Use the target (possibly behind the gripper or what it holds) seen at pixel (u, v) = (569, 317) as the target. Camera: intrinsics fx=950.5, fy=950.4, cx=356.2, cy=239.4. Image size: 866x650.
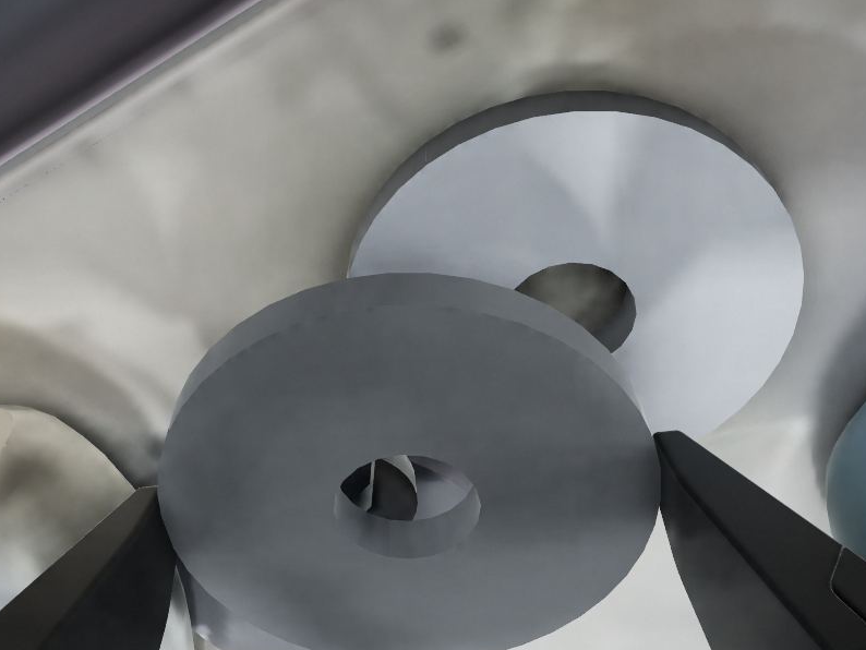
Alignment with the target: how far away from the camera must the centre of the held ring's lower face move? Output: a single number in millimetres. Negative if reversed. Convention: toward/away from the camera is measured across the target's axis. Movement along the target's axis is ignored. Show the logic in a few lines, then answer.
Leading end at (406, 471), target at (569, 317)
Gap along the axis ≈ 21.0 mm
Pushed straight on, it lands at (405, 383)
Its miss has a component of 47.3 px away from the camera
Scale that way ≈ 4.63 px/mm
Offset = 47.3 / 4.63 = 10.2 mm
Final answer: -10.2
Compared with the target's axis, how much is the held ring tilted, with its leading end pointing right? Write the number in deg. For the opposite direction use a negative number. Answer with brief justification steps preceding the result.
Leading end at (406, 471)
10 mm back along its center line: (407, 521)
If it were straight, that would be at (406, 522)
The difference has a component of 0.8 px right
At about 6.8 px/mm, that's 0.8 / 6.8 = 0.1 mm
Its rear end leans asin(0.1 / 10) = 1° that way, so its leading end points left
Final answer: -1
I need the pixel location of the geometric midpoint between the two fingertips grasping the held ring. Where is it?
(415, 473)
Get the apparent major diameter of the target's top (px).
461
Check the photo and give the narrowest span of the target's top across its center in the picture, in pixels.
356
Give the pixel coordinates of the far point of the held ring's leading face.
(435, 624)
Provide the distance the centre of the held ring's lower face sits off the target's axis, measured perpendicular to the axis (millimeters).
30.5
